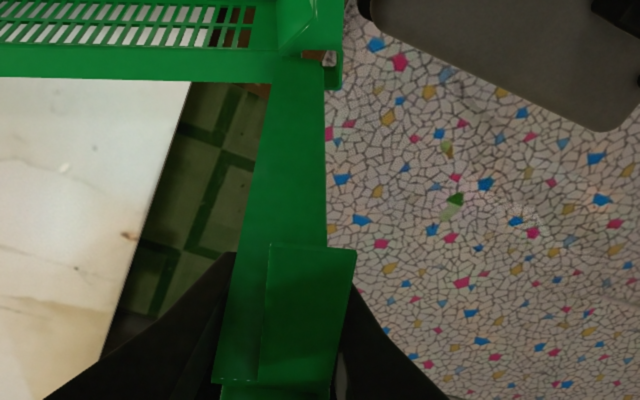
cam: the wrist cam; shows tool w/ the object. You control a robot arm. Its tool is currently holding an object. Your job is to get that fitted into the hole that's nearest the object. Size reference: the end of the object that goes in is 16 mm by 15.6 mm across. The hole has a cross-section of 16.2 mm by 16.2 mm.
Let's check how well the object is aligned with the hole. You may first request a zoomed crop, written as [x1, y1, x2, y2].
[240, 40, 370, 170]
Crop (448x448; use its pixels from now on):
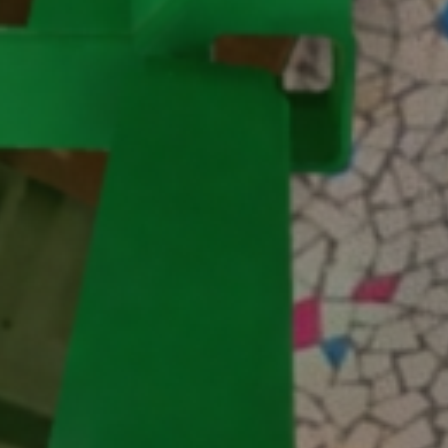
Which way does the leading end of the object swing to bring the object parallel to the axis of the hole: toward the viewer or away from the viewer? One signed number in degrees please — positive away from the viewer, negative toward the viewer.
-1
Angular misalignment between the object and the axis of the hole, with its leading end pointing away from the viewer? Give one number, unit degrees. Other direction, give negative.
1
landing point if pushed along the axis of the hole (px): (205, 116)
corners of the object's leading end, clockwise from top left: (146, 53), (275, 69), (260, 190), (135, 176)
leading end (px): (204, 123)
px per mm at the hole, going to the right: 8.2
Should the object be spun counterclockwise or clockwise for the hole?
Counterclockwise
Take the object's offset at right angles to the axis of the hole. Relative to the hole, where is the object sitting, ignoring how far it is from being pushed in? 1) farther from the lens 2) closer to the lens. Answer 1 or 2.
1
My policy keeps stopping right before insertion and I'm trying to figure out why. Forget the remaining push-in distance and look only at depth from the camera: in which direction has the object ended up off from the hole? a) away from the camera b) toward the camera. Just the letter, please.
a
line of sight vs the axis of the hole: 20 degrees
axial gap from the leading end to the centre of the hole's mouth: 2.4 mm
